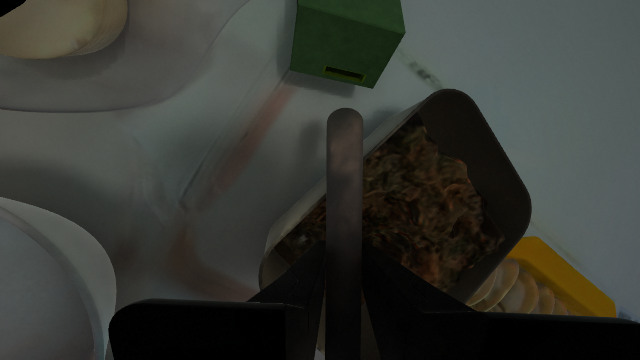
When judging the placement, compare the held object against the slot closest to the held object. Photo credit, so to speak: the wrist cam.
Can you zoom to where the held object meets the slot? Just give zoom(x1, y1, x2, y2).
zoom(220, 50, 470, 300)
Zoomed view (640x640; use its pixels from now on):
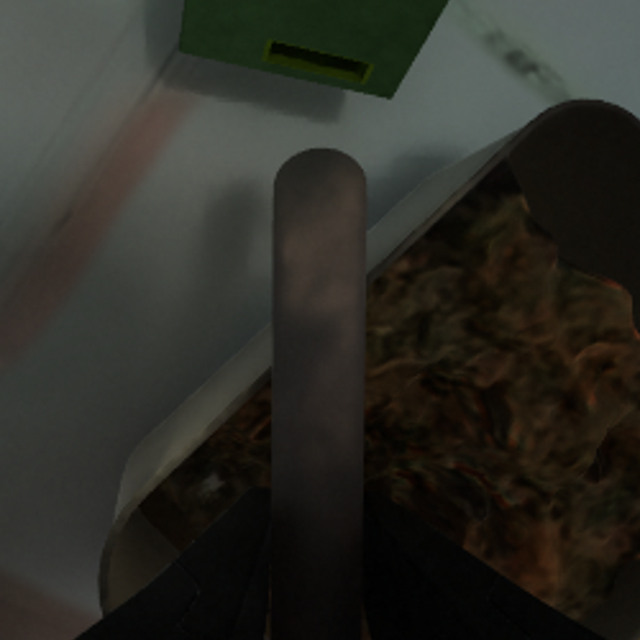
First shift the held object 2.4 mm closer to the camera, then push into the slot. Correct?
No. That move goes the wrong way. Twist the held object 19 degrees clockwise, as seen from its tail end. Move the held object 2.4 mm farther from the camera. Then guide it straight in.
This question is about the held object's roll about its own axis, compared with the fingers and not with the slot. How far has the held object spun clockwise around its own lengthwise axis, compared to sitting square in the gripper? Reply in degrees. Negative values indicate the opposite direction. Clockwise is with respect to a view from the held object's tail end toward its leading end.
-6
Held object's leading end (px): (320, 148)
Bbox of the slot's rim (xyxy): [266, 41, 370, 82]
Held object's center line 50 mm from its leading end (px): (318, 351)
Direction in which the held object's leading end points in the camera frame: [0.05, -0.92, 0.38]
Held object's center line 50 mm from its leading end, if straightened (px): (319, 348)
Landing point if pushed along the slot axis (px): (320, 54)
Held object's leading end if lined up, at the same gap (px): (318, 156)
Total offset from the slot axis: 2.5 mm
